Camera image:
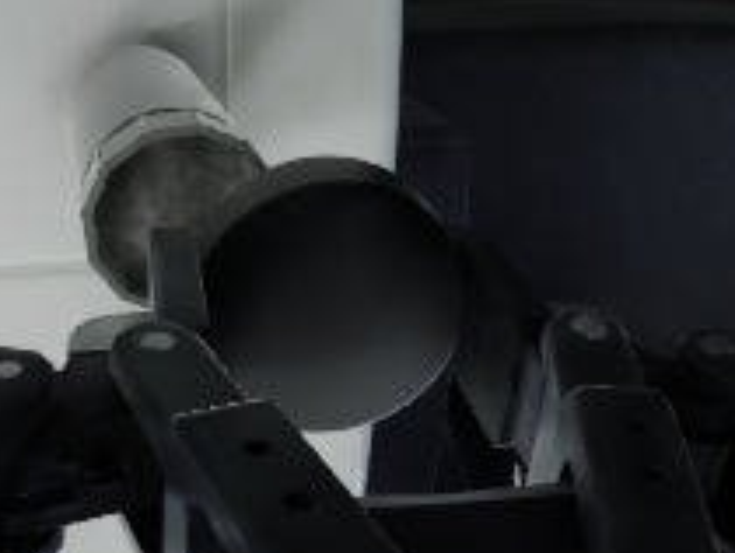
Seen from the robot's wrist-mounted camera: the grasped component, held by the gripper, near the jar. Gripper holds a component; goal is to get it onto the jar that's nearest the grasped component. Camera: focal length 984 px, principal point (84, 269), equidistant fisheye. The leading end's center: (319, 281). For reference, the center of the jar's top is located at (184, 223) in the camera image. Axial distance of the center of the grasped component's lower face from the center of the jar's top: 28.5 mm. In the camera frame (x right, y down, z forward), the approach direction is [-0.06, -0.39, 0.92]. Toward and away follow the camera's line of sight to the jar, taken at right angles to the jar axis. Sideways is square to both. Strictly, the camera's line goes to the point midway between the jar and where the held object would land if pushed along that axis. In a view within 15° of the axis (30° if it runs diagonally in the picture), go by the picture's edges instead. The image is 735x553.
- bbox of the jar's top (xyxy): [81, 123, 283, 316]
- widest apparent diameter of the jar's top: 204 px
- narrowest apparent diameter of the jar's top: 188 px
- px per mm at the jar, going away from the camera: 4.8
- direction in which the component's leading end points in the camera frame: [0.04, -0.44, 0.90]
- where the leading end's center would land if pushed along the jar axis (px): (278, 223)
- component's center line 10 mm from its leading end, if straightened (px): (336, 306)
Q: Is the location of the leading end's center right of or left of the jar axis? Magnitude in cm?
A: right, 1.59 cm
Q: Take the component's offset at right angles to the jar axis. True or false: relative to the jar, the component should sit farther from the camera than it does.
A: False
